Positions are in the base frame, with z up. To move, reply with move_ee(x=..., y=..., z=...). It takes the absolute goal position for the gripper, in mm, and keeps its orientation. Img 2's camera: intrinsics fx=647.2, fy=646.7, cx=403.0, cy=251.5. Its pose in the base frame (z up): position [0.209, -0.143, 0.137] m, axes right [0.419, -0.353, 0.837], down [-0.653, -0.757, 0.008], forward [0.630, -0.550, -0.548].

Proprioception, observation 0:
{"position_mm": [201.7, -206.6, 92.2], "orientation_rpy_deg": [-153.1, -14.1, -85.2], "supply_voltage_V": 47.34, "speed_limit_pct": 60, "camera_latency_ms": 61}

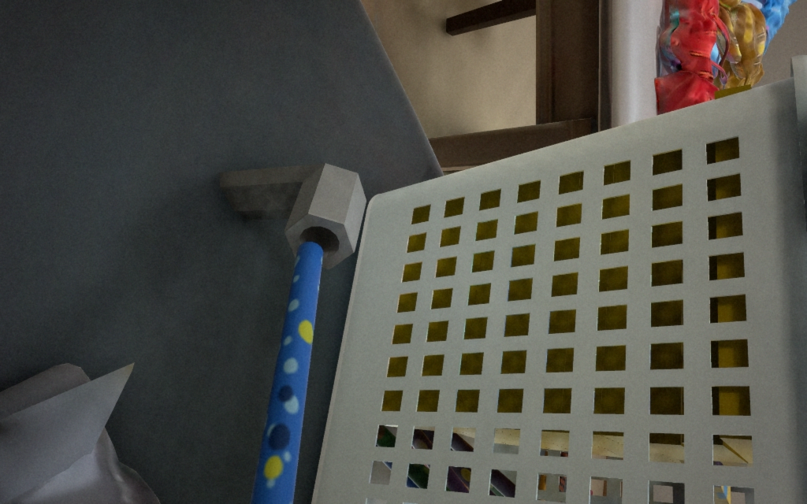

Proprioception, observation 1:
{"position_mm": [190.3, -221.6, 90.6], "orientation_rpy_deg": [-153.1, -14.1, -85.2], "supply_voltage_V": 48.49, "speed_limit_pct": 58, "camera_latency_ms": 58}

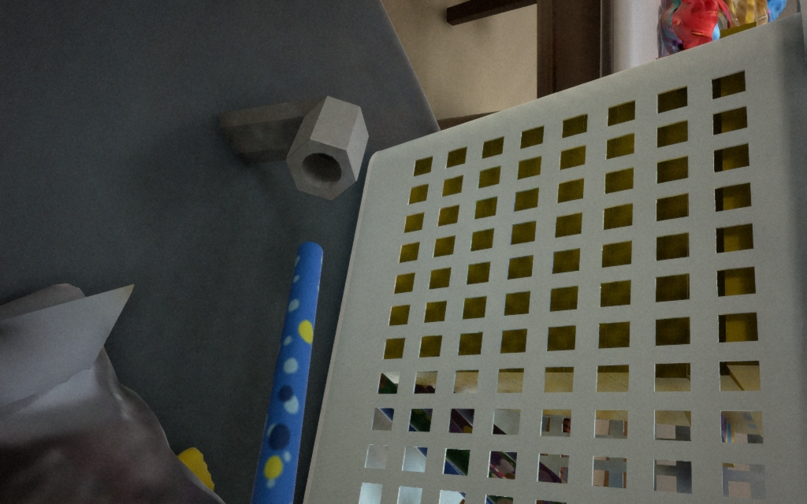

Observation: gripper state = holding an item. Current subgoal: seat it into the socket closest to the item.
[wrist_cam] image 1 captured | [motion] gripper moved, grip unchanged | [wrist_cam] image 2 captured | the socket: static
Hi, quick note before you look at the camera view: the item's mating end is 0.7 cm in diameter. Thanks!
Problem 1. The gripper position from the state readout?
[190.3, -221.6, 90.6]

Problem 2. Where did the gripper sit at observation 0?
[201.7, -206.6, 92.2]

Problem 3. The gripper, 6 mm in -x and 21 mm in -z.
move_ee(x=184.3, y=-221.6, z=69.6)
